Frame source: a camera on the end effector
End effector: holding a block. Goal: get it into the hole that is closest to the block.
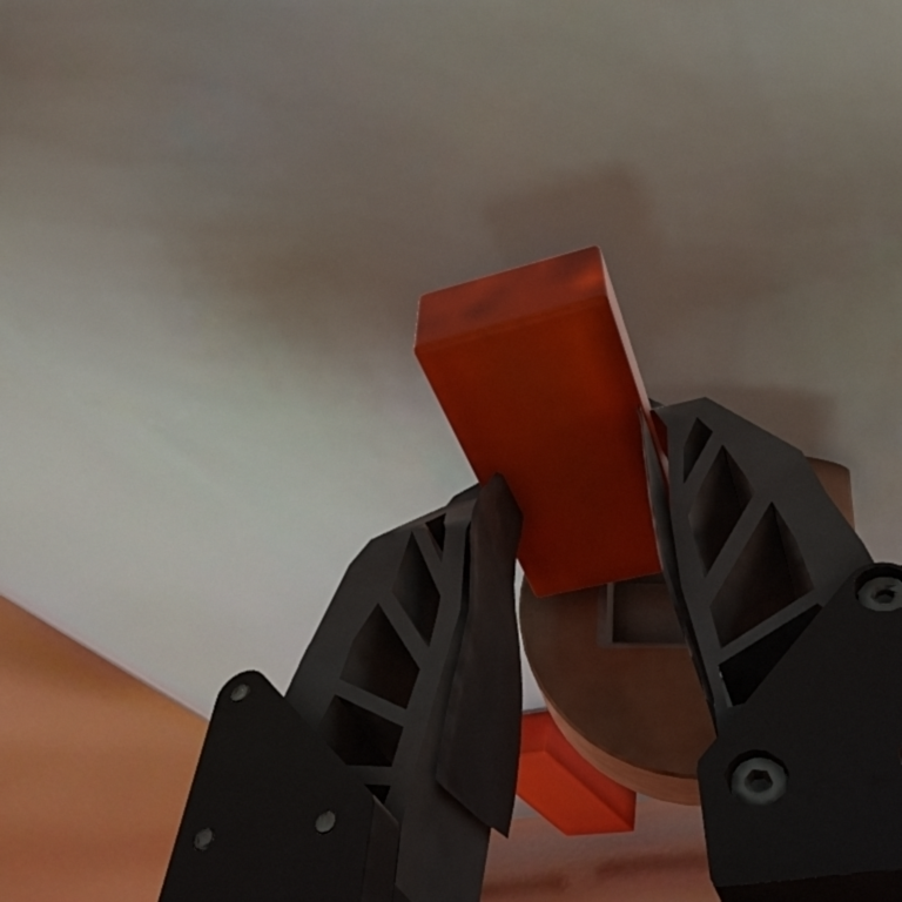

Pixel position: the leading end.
(611, 554)
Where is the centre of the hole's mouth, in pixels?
(691, 599)
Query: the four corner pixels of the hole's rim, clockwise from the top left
(608, 557), (776, 557), (782, 646), (606, 642)
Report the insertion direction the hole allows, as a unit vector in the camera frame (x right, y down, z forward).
[0.22, 0.54, 0.81]
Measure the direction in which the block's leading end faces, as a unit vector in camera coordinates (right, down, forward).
[0.35, 0.71, 0.62]
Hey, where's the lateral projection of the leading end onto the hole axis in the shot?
(690, 584)
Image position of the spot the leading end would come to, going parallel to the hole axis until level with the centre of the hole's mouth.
(614, 569)
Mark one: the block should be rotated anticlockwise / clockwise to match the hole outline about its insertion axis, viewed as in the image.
clockwise
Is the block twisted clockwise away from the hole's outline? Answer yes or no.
No
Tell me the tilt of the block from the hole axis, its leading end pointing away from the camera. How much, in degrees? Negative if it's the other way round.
-15
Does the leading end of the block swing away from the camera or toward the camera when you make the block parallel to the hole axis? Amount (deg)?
away, 15 degrees
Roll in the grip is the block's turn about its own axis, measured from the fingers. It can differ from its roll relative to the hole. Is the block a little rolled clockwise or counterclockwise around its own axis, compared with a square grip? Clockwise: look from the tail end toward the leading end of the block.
counterclockwise
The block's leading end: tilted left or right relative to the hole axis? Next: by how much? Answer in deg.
right, 8 degrees
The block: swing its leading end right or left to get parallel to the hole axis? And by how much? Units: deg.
left, 8 degrees
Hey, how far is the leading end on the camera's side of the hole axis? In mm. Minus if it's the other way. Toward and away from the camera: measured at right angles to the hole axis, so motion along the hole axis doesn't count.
-7.5
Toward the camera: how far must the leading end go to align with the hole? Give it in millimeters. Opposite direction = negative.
7.5
